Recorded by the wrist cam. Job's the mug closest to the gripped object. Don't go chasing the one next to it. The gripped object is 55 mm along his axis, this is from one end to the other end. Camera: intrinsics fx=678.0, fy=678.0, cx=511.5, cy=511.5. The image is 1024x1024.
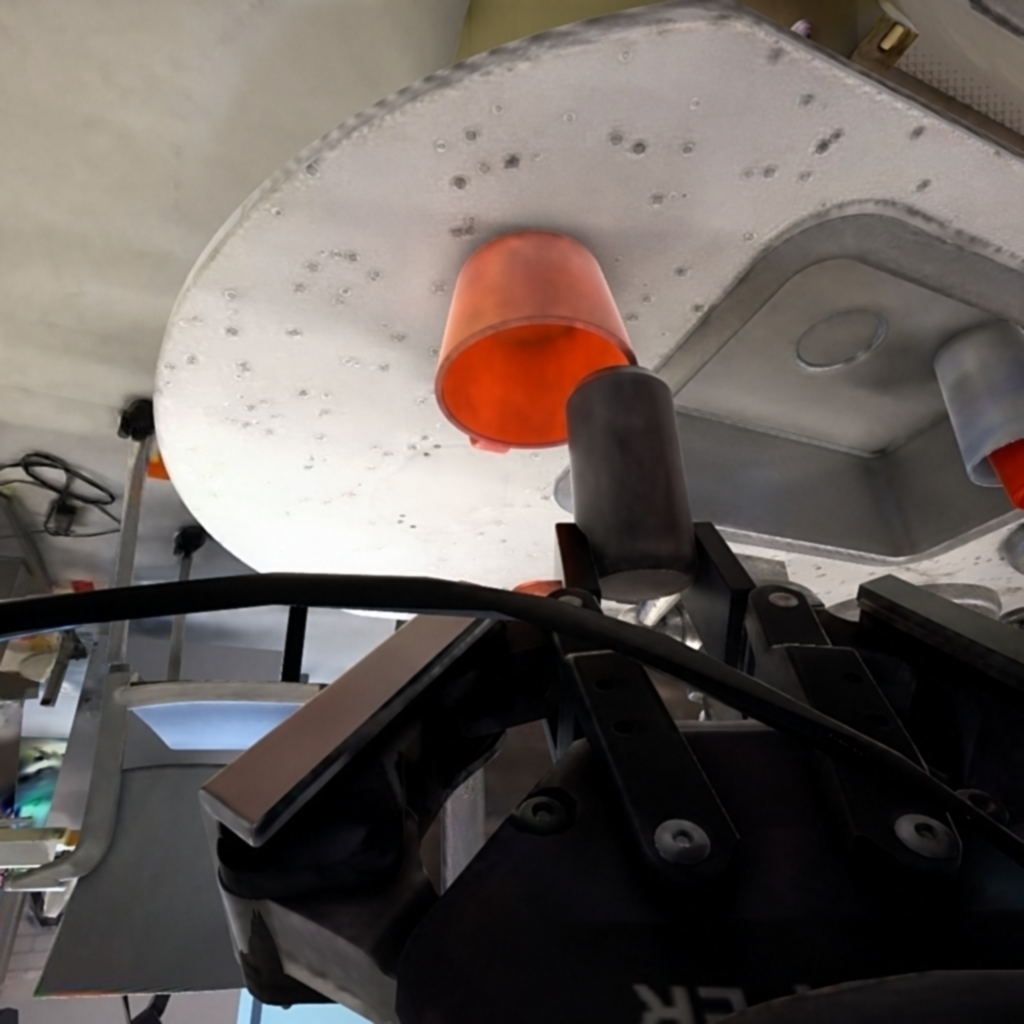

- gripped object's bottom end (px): (616, 391)
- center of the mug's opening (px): (537, 392)
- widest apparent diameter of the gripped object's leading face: 94 px
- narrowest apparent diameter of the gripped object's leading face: 53 px
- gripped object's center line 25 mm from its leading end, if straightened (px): (628, 471)
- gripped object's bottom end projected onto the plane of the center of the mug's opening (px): (614, 374)
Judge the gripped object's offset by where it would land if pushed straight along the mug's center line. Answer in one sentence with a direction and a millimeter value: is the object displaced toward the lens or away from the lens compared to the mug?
It is displaced 4 mm toward the lens.
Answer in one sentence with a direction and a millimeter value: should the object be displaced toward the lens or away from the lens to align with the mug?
It should be displaced 4 mm away from the lens.
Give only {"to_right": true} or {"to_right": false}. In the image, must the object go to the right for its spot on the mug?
{"to_right": false}
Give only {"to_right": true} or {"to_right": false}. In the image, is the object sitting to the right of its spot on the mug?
{"to_right": true}
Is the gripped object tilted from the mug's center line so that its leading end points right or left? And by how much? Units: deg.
1° right
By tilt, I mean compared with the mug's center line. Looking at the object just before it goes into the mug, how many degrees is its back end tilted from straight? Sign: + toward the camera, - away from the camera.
-4°
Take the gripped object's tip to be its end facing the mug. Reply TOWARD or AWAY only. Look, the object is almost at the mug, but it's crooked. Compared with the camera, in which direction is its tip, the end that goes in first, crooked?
TOWARD
